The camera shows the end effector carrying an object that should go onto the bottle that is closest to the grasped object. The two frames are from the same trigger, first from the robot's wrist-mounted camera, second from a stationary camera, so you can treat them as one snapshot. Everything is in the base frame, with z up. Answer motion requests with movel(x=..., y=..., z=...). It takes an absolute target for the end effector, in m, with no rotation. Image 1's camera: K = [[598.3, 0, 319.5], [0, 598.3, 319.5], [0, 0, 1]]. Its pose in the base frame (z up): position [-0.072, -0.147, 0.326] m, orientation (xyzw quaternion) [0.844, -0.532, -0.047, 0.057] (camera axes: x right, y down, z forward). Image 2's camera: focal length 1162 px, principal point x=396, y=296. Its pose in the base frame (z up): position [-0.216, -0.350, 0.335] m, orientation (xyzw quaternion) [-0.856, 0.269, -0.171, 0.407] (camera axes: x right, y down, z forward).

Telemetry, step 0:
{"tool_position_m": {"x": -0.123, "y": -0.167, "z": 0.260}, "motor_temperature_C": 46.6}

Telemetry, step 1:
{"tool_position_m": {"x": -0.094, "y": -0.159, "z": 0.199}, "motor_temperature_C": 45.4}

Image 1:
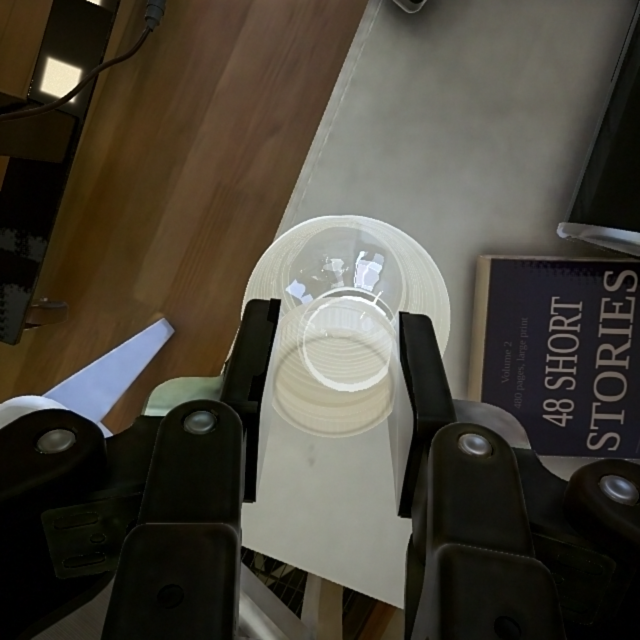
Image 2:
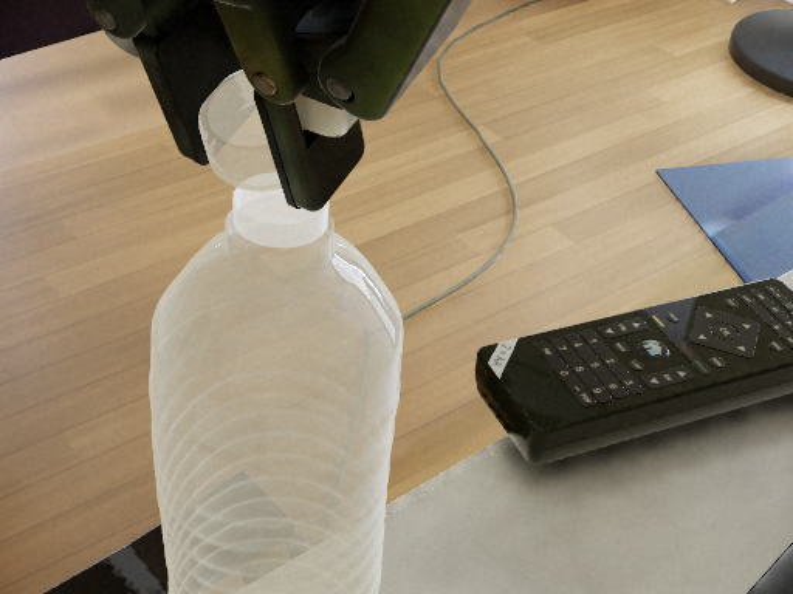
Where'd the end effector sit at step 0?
{"x": -0.123, "y": -0.167, "z": 0.260}
